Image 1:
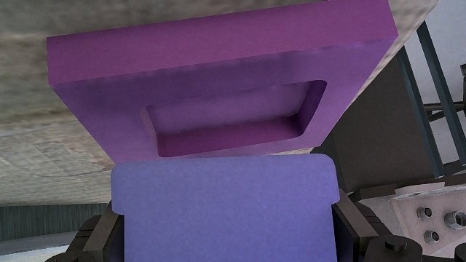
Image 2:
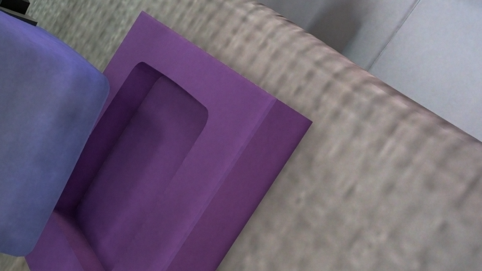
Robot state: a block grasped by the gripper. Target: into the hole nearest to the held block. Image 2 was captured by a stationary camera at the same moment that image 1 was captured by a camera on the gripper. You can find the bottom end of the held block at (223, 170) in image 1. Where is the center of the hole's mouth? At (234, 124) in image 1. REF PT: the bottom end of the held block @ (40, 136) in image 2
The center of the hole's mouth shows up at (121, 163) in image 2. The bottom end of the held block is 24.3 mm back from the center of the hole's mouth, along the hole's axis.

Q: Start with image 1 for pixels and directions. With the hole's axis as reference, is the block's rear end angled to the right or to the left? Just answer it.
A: left
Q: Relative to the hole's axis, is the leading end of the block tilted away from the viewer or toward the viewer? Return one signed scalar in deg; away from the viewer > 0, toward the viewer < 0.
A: -5.7
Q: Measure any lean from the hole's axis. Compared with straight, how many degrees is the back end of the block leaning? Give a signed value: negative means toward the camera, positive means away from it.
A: +5.7°
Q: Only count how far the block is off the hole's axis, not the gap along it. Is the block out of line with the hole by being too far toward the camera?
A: Yes
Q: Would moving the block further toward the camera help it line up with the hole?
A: No
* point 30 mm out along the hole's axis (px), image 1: (246, 191)
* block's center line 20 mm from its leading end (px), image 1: (226, 224)
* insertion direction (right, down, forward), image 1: [-0.17, -0.94, 0.31]
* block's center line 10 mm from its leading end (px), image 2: (16, 129)
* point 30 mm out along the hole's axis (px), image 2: (52, 129)
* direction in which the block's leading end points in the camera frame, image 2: [0.72, 0.28, 0.64]
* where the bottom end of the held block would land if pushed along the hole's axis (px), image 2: (93, 162)
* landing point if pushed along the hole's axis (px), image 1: (213, 110)
